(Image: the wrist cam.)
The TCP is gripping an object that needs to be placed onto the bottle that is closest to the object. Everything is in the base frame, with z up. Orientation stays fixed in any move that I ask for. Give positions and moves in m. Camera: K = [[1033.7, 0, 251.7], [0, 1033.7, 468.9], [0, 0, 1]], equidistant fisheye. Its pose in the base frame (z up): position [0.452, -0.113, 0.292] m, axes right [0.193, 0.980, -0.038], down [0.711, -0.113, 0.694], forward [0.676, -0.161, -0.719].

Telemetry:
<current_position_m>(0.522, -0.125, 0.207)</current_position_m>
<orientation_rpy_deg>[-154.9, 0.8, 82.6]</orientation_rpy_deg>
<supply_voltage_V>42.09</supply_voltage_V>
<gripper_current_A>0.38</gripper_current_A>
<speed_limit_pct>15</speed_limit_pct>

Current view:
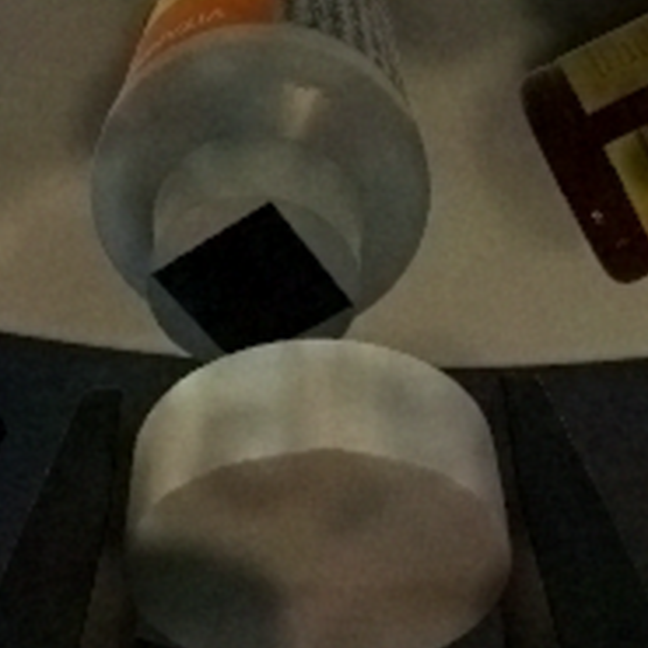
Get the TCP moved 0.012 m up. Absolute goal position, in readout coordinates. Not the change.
(0.522, -0.125, 0.219)
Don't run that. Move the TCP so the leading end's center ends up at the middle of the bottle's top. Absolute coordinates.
(0.525, -0.134, 0.164)
